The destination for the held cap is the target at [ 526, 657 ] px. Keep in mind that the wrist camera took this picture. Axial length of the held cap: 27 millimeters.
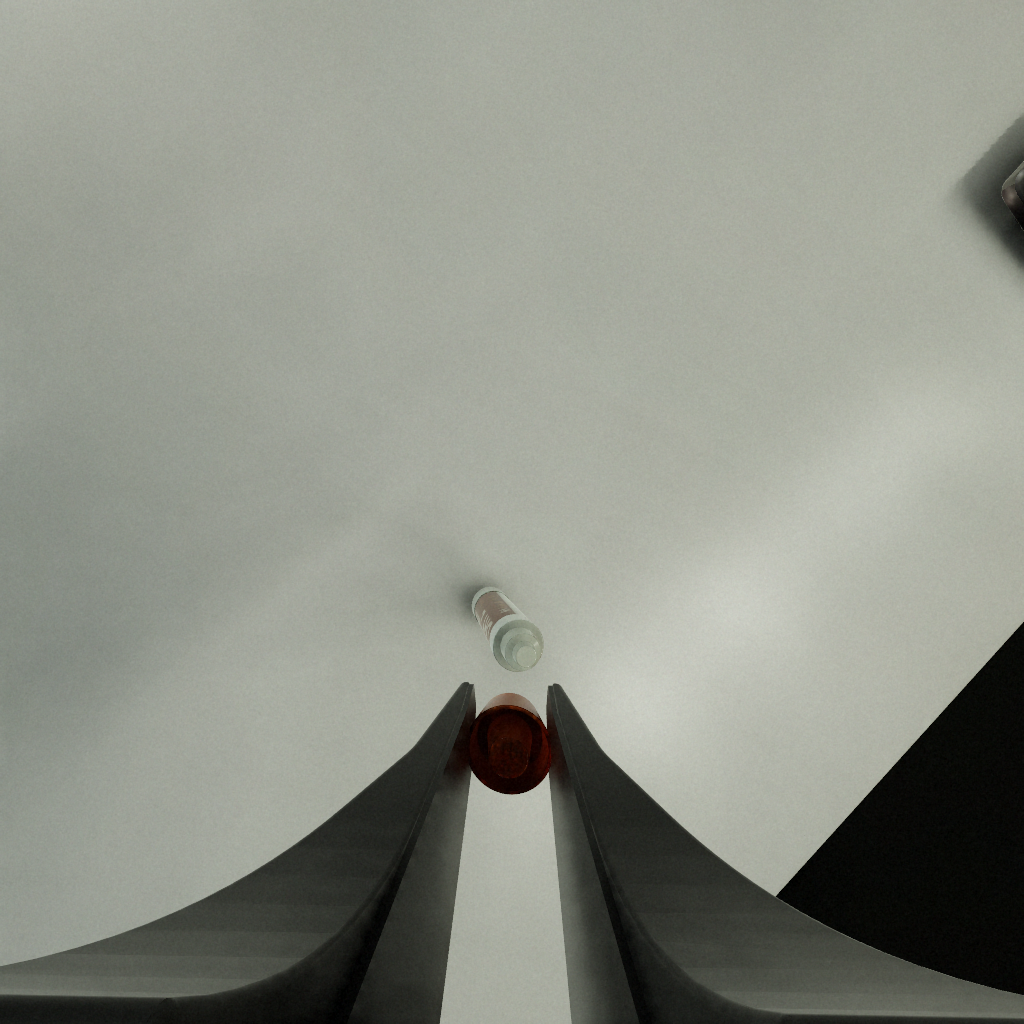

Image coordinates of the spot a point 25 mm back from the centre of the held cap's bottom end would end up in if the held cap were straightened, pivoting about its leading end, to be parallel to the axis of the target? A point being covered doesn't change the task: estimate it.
(531, 763)
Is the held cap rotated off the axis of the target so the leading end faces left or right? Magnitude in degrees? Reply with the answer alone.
right, 14°
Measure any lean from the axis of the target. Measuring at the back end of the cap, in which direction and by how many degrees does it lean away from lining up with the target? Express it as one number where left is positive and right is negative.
+14°
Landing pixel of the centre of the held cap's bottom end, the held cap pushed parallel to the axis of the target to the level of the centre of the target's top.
(495, 691)
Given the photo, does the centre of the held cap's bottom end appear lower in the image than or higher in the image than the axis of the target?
lower
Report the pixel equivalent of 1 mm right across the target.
3.3
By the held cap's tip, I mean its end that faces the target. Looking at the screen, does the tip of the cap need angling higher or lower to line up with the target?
Higher
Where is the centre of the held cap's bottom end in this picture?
(510, 722)
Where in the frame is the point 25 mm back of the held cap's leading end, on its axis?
(502, 758)
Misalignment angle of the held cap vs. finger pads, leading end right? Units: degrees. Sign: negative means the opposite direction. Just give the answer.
3
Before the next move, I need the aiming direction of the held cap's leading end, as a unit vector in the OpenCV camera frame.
[0.07, 0.07, 1.00]
